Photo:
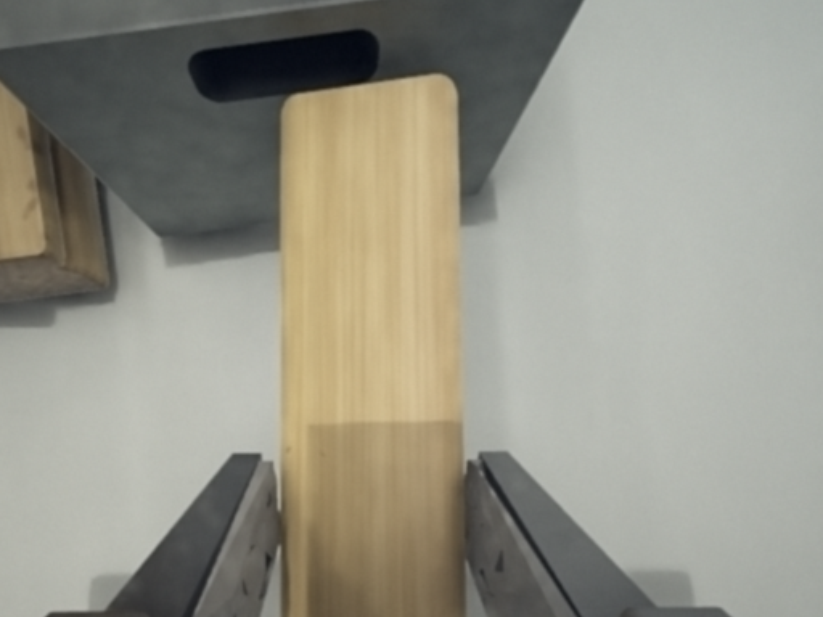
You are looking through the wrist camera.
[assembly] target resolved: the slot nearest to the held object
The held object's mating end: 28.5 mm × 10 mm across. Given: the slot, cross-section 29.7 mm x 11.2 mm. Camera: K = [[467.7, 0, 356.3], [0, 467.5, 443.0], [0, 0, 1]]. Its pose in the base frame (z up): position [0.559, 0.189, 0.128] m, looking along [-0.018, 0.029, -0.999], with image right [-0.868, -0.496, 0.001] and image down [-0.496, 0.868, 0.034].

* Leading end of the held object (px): (368, 103)
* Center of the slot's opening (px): (285, 68)
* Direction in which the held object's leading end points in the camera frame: [-0.01, -1.00, 0.05]
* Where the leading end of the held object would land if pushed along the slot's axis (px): (363, 70)
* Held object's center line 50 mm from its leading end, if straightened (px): (408, 406)
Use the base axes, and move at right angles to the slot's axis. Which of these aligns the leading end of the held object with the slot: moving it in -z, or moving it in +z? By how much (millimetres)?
+z, 3 mm
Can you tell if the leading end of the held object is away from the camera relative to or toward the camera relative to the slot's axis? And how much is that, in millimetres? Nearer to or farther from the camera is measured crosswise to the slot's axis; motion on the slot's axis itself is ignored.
Away, 3 mm
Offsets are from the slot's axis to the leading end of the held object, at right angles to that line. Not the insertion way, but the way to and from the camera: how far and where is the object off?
3 mm too far from the camera
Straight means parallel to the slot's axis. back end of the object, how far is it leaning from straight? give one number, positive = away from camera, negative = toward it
-5°
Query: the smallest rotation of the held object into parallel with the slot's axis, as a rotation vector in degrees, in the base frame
[-4, -3, 7]
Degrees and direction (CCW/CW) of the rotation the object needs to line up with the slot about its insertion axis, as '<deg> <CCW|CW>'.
10 CW
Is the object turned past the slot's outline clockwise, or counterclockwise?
counterclockwise
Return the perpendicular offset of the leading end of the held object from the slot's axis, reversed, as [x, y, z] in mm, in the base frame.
[9.9, 7.6, 2.6]
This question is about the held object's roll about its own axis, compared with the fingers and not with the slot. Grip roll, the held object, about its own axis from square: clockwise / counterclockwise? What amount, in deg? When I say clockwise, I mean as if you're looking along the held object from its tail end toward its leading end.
Counterclockwise, 10°
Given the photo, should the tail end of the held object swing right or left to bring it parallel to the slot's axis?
Right
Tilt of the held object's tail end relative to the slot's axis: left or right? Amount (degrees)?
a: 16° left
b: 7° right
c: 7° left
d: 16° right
c
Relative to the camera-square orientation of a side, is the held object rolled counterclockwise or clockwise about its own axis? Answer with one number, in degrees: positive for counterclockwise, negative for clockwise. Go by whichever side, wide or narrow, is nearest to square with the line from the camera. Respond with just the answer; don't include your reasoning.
8
